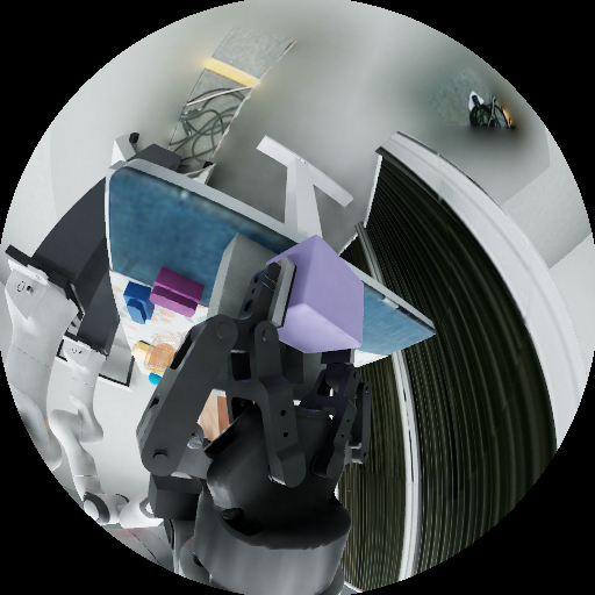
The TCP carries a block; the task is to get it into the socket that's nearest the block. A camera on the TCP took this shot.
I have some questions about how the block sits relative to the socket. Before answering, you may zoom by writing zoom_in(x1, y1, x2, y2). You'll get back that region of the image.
zoom_in(170, 200, 380, 410)
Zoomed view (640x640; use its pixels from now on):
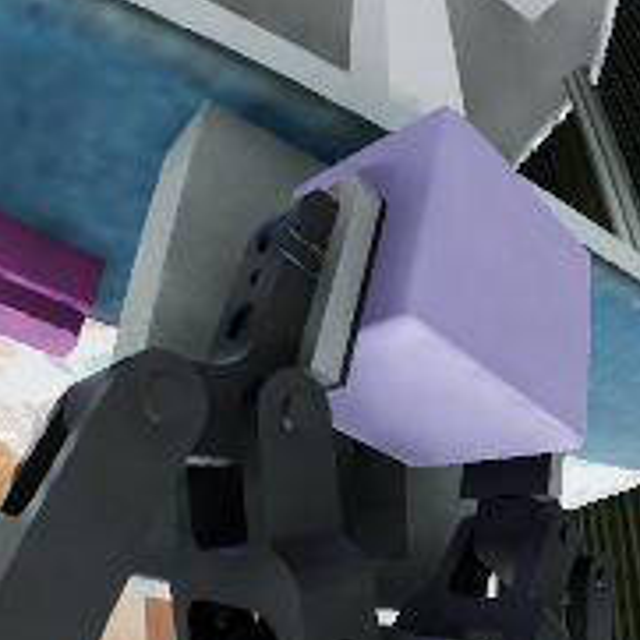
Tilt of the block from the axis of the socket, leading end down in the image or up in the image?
Up
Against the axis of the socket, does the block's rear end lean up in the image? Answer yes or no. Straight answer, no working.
No
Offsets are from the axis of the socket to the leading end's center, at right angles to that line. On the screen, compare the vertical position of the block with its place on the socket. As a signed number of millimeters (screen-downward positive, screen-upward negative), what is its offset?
-19.1 mm
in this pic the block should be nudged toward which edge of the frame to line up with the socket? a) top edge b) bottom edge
b
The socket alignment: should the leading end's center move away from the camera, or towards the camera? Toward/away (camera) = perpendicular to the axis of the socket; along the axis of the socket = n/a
Towards
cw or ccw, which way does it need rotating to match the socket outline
ccw
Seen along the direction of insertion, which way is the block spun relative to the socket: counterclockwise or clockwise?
It's spun clockwise.
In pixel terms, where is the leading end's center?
x=354, y=334
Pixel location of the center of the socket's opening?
x=316, y=449
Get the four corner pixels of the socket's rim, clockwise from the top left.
x=222, y=321, x=402, y=390, x=407, y=563, x=198, y=526
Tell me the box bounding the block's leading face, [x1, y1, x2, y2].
[230, 191, 441, 468]
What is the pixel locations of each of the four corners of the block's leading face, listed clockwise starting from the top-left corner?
x=292, y=191, x=441, y=305, x=413, y=468, x=230, y=374
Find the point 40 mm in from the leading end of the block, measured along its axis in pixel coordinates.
x=500, y=289
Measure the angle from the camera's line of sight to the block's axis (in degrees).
45 degrees
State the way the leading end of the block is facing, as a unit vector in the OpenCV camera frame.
[-0.72, 0.25, 0.65]
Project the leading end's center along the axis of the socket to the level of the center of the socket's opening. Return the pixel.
x=301, y=367
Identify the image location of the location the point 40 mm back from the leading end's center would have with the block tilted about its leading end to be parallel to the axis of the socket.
x=485, y=249
